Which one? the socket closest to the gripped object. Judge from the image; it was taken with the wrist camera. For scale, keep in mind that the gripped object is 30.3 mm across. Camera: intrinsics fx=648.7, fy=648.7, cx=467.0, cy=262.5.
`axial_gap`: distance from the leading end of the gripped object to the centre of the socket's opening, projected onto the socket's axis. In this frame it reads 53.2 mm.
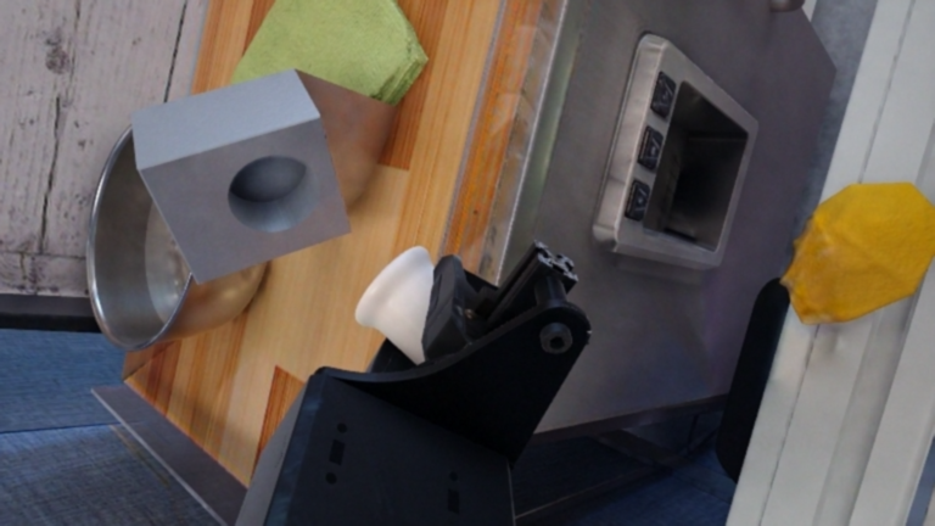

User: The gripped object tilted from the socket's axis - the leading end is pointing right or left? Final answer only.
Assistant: Left
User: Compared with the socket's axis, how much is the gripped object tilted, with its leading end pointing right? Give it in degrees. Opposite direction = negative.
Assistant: -22
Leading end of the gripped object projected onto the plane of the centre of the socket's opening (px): [341, 191]
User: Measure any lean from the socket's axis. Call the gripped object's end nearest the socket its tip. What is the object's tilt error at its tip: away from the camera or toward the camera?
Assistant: The tip is off by 28° toward the camera.
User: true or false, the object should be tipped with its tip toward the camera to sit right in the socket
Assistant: false
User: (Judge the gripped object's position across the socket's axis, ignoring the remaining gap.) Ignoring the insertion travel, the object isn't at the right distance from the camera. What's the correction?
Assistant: Bring it closer to the camera.
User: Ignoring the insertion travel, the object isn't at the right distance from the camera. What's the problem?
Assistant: It's too far from the camera.
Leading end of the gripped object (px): [388, 282]
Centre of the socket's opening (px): [275, 195]
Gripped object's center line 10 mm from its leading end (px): [412, 303]
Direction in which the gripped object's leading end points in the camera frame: [-0.75, -0.64, 0.20]
